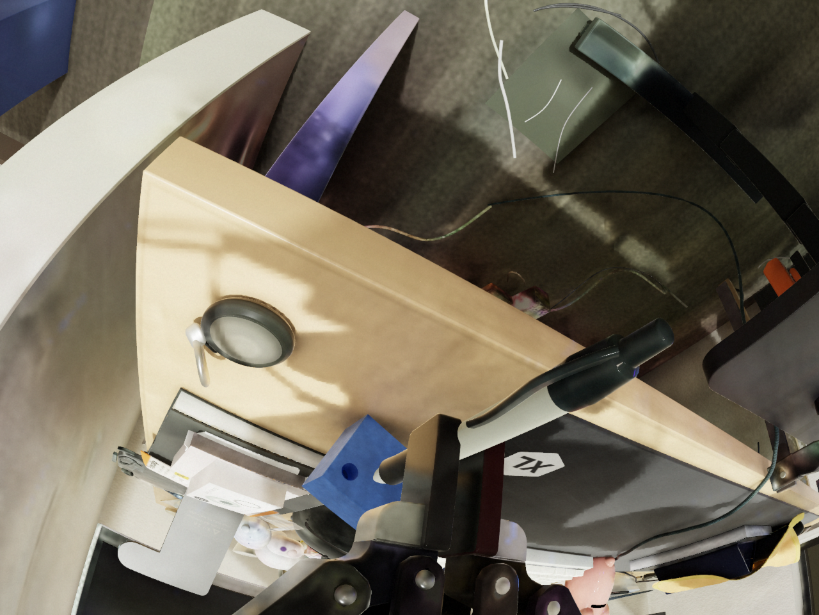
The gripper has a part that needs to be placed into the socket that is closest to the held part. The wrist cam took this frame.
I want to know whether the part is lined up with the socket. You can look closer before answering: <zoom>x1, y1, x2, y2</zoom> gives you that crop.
<zoom>320, 420, 450, 550</zoom>
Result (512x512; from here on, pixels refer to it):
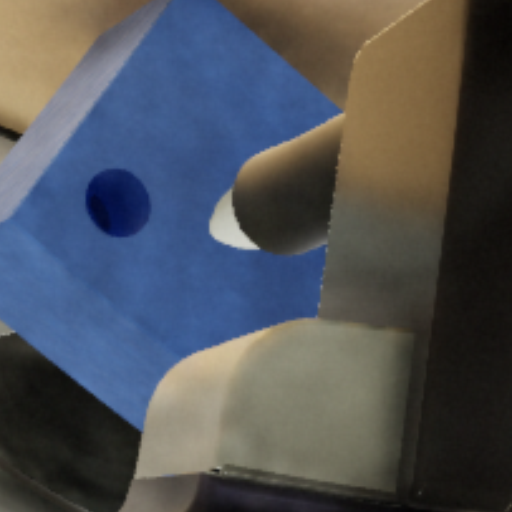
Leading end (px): (224, 226)
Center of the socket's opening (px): (118, 202)
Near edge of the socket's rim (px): (89, 214)
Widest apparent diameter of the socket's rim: 72 px
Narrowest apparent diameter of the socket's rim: 62 px
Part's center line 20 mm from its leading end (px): (291, 199)
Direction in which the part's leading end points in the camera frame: [-0.41, 0.49, 0.77]
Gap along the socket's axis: 18 mm
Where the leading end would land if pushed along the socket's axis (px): (149, 256)
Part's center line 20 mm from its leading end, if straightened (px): (320, 186)

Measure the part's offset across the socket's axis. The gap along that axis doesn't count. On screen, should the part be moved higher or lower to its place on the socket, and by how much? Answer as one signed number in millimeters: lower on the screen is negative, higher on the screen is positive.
+8 mm

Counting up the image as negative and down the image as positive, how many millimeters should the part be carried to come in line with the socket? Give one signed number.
-8 mm

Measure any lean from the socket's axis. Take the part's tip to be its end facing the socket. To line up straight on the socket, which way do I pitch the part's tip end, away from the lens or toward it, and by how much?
Toward the lens, 10°

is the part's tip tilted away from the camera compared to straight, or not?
yes
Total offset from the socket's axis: 8 mm
